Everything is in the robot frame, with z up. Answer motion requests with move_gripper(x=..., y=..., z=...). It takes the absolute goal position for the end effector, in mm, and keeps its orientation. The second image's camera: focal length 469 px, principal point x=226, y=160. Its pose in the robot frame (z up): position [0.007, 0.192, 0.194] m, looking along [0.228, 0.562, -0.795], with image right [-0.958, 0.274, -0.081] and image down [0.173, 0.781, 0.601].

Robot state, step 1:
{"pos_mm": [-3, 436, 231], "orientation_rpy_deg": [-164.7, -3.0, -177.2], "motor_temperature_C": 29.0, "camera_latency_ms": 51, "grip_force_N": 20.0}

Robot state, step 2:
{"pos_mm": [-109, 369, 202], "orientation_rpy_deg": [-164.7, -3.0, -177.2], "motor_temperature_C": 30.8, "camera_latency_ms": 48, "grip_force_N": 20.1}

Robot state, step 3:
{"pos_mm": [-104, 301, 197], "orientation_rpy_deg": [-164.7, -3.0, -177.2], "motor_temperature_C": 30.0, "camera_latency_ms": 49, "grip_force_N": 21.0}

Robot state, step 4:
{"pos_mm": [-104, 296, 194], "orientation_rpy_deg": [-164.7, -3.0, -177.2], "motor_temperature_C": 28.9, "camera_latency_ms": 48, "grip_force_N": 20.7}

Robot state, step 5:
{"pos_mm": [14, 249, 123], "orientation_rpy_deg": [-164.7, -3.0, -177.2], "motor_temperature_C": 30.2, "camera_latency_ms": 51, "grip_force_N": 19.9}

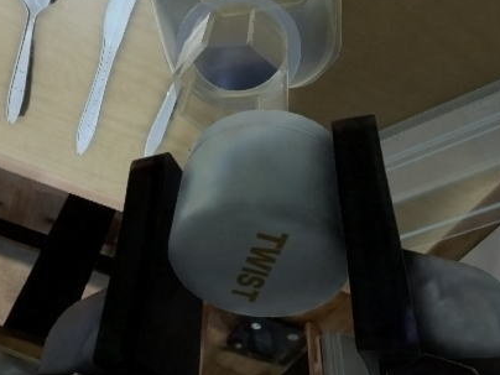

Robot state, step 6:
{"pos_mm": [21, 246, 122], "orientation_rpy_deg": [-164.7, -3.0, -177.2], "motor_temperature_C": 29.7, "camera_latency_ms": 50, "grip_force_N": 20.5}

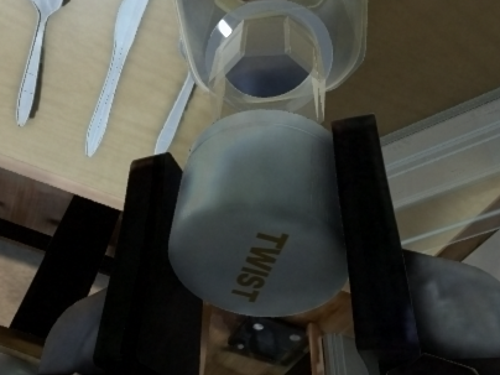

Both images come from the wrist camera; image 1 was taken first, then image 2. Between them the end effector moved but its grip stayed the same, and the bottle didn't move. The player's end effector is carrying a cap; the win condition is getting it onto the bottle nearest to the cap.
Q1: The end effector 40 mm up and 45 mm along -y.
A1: move_gripper(x=21, y=201, z=162)

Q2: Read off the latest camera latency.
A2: 50 ms

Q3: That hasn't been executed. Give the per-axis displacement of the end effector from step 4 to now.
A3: [125, -50, -72]
